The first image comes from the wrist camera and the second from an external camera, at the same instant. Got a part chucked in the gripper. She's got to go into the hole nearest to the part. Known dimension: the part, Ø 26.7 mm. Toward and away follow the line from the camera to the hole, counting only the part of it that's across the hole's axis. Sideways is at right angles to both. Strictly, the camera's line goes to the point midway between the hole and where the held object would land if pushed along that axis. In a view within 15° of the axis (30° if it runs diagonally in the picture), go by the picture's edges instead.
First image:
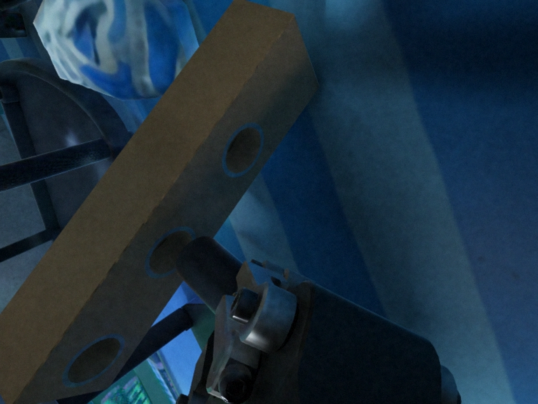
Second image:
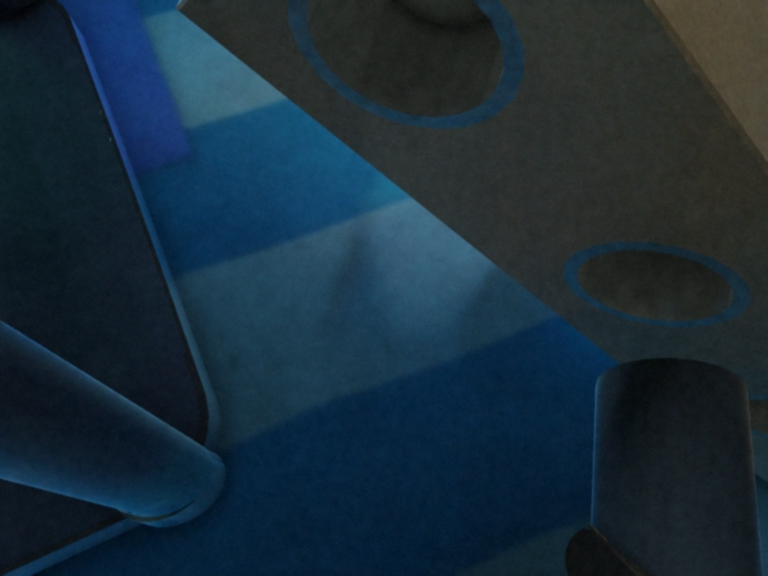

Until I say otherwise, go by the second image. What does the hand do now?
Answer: Tilt the part's back end 9° left and 6° away from the camera, pivoting on its leading end. Move the part 0.6 cm left and 0.5 cm towards the camera. Then slide it straight in.
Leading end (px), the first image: (197, 258)
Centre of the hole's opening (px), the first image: (171, 252)
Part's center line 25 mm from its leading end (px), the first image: (224, 283)
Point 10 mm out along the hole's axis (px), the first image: (182, 262)
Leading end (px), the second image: (668, 389)
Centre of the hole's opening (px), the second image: (651, 288)
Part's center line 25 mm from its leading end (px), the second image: (671, 521)
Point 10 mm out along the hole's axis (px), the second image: (642, 333)
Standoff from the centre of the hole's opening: 1.8 cm
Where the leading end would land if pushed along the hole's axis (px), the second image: (683, 305)
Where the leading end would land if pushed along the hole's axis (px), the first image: (177, 240)

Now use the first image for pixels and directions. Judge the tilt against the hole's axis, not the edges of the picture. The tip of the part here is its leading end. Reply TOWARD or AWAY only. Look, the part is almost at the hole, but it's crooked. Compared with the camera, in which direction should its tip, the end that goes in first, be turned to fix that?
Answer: TOWARD

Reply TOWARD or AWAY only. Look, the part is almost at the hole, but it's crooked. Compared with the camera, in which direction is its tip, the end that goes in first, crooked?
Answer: AWAY

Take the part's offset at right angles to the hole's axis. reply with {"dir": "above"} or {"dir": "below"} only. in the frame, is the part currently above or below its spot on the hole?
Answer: {"dir": "above"}

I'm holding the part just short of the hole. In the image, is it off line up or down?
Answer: up
